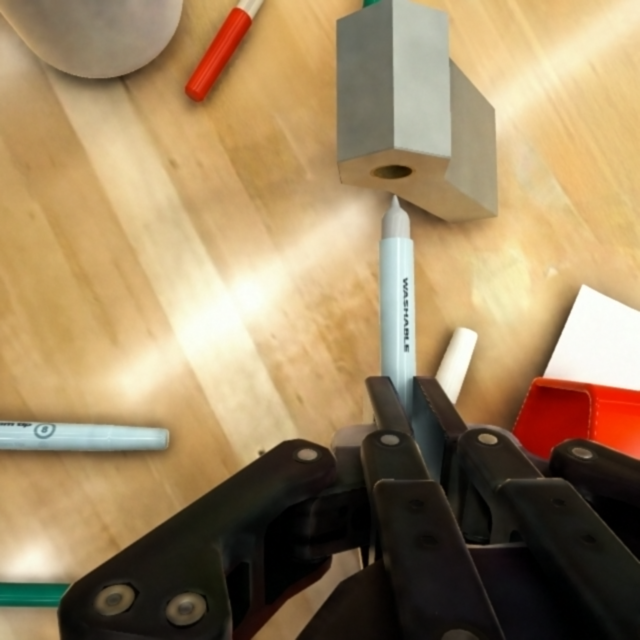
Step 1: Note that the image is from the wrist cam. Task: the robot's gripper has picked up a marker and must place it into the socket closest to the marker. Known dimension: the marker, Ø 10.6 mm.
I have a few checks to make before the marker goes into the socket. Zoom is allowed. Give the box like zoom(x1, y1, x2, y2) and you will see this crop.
zoom(270, 110, 510, 350)
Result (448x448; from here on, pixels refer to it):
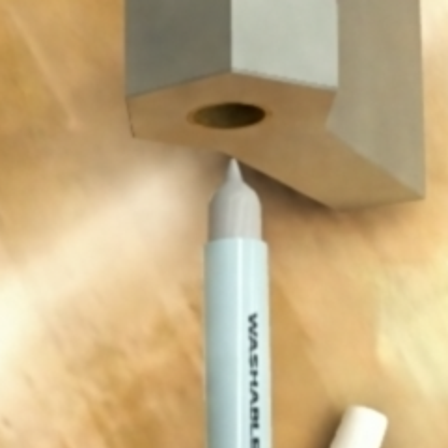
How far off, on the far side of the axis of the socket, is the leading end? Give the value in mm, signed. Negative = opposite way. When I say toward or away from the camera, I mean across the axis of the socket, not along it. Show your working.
Leading end at (232, 159), socket at (229, 116)
Gap along the axis ≈ 8.8 mm
Pushed straight in, it lands at (232, 107)
Its miss has a component of 8.6 px towards the camera
Scale that way ≈ 2.11 px/mm
Offset = 8.6 / 2.11 = 4.1 mm
Final answer: -4.1
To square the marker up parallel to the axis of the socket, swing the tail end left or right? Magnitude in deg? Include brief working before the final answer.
Leading end at (232, 159)
30 mm back along its center line: (235, 338)
If it were straight, that would be at (235, 340)
The difference has a component of 0.4 px right
At about 6.25 px/mm, that's 0.4 / 6.25 = 0.1 mm
Its tail end leans asin(0.1 / 30) = 0° that way
Final answer: 0°
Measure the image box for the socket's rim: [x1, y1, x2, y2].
[192, 103, 265, 128]
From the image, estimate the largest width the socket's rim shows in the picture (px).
73
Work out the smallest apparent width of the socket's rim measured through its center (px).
25
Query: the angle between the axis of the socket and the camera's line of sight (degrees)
70
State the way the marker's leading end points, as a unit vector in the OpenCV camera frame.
[0.00, -0.99, 0.13]
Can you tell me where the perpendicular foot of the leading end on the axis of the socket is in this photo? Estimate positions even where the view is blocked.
(229, 166)
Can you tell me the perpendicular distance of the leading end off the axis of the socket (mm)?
4.1
